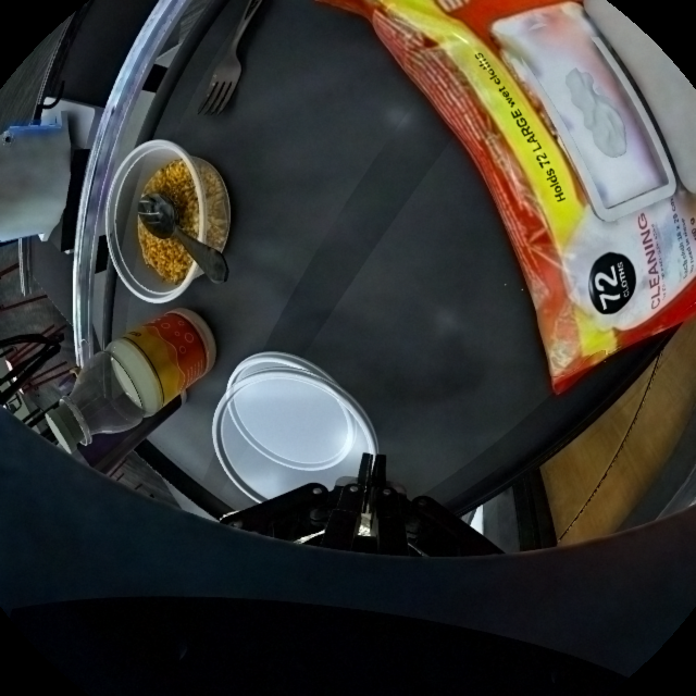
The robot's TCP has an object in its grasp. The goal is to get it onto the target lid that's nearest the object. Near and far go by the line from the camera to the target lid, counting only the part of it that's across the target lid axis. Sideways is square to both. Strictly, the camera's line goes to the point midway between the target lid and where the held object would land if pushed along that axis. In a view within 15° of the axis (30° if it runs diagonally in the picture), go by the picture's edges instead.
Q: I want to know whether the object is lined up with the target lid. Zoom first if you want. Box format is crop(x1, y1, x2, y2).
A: crop(140, 210, 510, 580)
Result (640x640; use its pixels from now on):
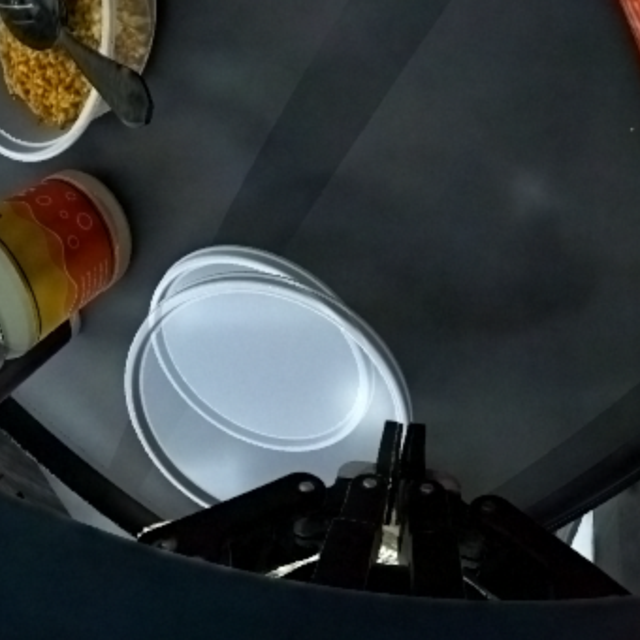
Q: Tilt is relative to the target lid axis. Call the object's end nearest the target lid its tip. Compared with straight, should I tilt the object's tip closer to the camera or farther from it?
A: Closer to the camera.
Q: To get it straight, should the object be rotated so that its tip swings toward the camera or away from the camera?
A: Toward the camera
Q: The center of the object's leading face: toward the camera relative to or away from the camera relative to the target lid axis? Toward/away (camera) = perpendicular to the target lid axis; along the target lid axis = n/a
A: toward
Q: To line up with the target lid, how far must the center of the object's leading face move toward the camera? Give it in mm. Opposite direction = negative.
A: -20.3
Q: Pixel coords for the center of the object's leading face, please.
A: (262, 414)
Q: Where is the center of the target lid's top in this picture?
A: (249, 365)
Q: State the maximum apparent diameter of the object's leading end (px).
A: 295
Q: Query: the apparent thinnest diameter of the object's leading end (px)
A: 235
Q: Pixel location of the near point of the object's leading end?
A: (340, 301)
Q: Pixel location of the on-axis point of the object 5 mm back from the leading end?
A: (258, 420)
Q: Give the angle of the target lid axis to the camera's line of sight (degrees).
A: 47.5
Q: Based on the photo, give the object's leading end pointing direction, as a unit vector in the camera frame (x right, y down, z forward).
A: [0.13, -0.22, 0.97]
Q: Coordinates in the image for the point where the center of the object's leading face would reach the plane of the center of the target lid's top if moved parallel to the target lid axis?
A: (295, 360)
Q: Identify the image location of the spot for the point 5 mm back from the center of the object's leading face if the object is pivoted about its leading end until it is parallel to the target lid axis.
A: (256, 422)
